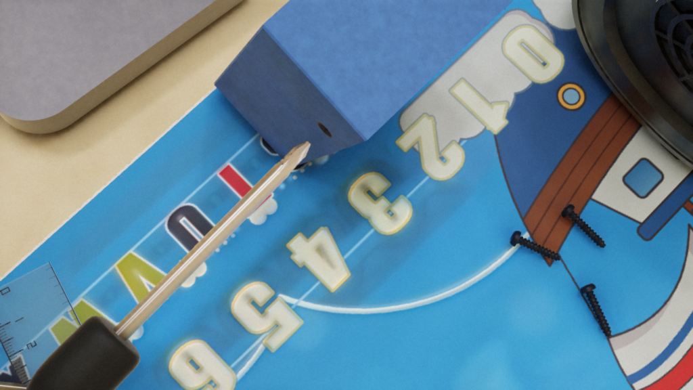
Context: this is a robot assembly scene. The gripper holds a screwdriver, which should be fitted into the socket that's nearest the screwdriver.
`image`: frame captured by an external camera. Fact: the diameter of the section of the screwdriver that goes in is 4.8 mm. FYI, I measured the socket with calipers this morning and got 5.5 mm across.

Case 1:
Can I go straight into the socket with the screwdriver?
Not yet. Tilt the screwdriver's rear end 2 degrees toward the top of the picture and 6 degrees toward the viewer, pivoting on its leading end. Shift the screwdriver 4.3 mm toward the viewer. Then slide it straight in.
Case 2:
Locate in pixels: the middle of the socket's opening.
(324, 129)
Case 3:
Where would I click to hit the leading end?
(309, 142)
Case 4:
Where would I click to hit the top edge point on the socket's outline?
(317, 122)
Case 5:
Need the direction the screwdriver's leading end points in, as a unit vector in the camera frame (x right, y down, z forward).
[0.69, -0.71, 0.10]
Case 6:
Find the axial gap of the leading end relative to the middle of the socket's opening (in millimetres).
4.7 mm
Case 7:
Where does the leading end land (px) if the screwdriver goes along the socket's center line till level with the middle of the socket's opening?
(321, 131)
